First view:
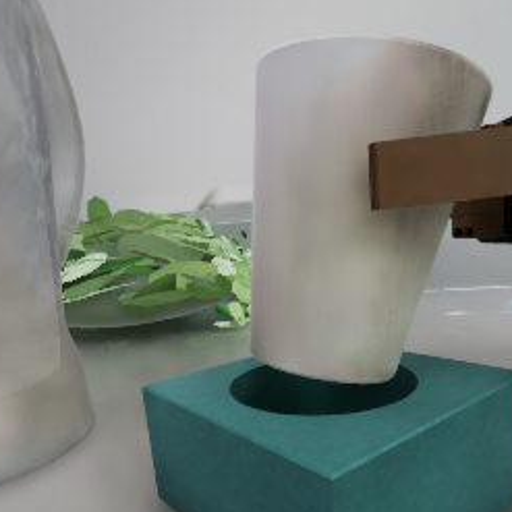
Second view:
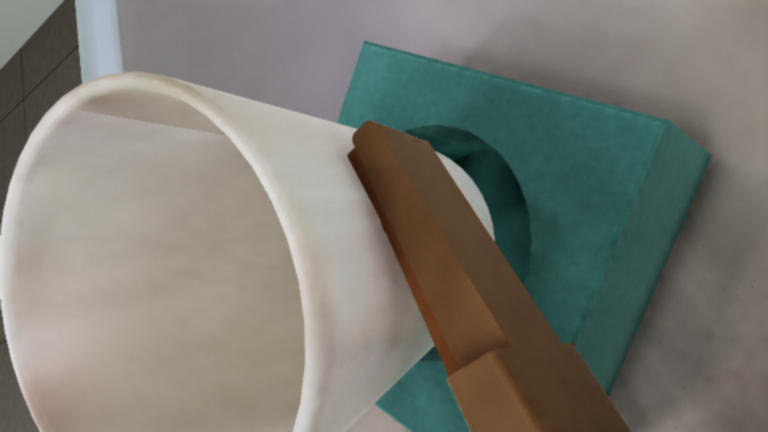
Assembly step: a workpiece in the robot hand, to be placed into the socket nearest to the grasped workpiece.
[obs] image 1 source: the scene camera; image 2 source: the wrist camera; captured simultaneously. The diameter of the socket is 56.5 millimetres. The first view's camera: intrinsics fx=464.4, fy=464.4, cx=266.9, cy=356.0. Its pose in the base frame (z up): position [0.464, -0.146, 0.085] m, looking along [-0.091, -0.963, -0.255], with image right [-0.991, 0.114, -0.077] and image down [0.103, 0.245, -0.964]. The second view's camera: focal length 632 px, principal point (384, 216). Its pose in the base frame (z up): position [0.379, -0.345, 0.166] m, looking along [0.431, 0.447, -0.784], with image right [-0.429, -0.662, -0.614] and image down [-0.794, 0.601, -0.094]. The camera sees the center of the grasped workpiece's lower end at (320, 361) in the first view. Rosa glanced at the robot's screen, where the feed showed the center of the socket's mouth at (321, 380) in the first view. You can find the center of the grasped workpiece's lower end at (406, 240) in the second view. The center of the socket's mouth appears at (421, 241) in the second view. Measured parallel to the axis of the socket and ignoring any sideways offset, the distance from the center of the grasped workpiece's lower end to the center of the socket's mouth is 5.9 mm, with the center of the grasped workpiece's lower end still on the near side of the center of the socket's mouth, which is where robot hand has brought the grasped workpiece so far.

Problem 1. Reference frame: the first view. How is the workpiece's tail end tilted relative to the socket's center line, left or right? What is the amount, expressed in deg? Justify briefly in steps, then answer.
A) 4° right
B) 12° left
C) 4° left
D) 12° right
Leading end at (320, 361)
50 mm back along its center line: (351, 189)
If it were straight, that would be at (311, 187)
The difference has a component of 39.6 px right
At about 3.66 px/mm, that's 39.6 / 3.66 = 10.8 mm
Its tail end leans asin(10.8 / 50) = 12° that way, so its leading end points left
Answer: D
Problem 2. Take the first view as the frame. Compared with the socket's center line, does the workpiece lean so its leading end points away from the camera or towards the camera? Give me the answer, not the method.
Towards
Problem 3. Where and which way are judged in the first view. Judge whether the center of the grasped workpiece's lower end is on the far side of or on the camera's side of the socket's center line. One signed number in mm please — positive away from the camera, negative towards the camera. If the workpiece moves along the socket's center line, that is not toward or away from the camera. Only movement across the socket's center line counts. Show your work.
The first view: leading end at (320, 361), socket at (321, 380)
The second view: leading end at (406, 240), socket at (421, 241)
Let g be the gap along the axis, d the offset away from the first view's camera, and s the offset to the right in the first view
s ≈ 0.0 mm
In the first view it looks 5.6 mm out along the axis: 0.95 g + 0.31 d = 5.6
In the second view it looks 3.4 mm out along the axis: 0.57 g - 0.72 d - 0.39 s = 3.4
Solving: g = 5.9 mm, d = 0.0 mm
Answer: 0.0
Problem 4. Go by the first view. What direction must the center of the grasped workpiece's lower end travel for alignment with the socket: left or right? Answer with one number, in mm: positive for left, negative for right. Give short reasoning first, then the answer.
Leading end at (320, 361), socket at (321, 380)
Gap along the axis ≈ 5.9 mm
Pushed straight in, it lands at (321, 380)
Its miss has a component of 0.1 px right
Scale that way ≈ 3.29 px/mm
Offset = 0.1 / 3.29 = 0.0 mm
Answer: 0.0
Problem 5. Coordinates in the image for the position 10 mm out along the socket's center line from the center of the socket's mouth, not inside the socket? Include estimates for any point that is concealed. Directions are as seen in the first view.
(319, 348)
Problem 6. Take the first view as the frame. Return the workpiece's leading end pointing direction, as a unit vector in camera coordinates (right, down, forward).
[-0.14, 0.96, 0.23]
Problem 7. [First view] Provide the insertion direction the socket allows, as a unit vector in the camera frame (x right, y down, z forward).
[0.08, 0.96, 0.25]
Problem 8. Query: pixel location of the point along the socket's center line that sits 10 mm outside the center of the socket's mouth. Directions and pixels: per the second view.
(396, 238)
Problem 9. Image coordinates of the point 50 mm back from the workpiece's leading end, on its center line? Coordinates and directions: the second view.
(262, 276)
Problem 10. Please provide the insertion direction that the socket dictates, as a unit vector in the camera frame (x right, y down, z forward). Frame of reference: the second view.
[0.61, 0.09, 0.78]
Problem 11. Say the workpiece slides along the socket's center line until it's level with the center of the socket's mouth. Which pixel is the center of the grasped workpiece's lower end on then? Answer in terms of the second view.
(421, 241)
